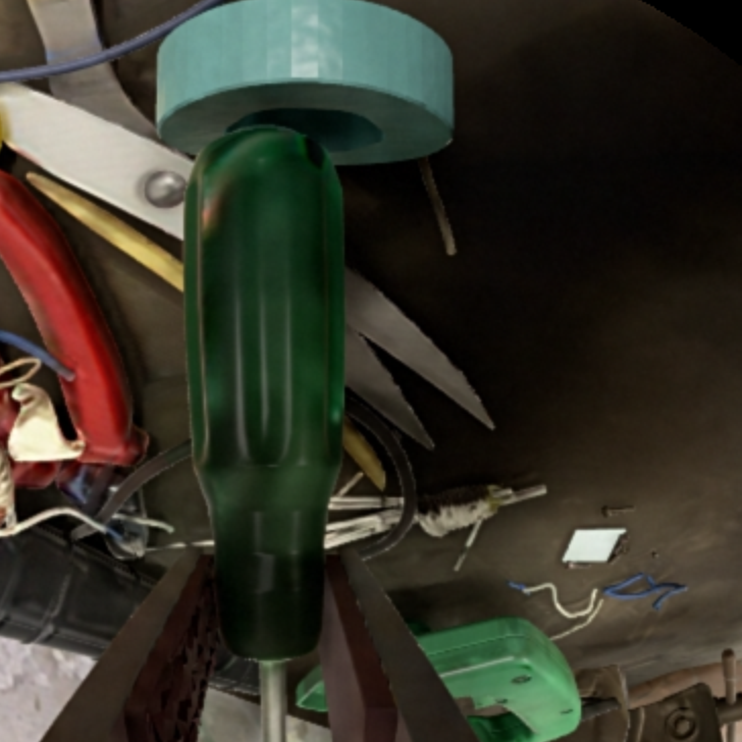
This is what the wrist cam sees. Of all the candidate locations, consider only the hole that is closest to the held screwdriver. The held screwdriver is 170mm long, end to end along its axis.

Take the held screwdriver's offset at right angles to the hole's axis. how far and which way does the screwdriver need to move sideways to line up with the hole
7.7 mm right
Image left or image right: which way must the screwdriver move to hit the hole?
Image right
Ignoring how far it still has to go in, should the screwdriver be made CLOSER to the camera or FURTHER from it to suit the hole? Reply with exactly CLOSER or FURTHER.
FURTHER
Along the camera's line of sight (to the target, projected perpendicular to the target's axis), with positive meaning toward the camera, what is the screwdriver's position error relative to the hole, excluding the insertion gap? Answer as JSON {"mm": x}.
{"mm": 9.6}
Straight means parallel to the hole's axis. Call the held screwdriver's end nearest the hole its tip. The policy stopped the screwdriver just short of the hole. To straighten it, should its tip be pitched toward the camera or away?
Its tip should be pitched toward the camera.
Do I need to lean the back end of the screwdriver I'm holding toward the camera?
No.
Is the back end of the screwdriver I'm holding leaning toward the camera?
Yes.
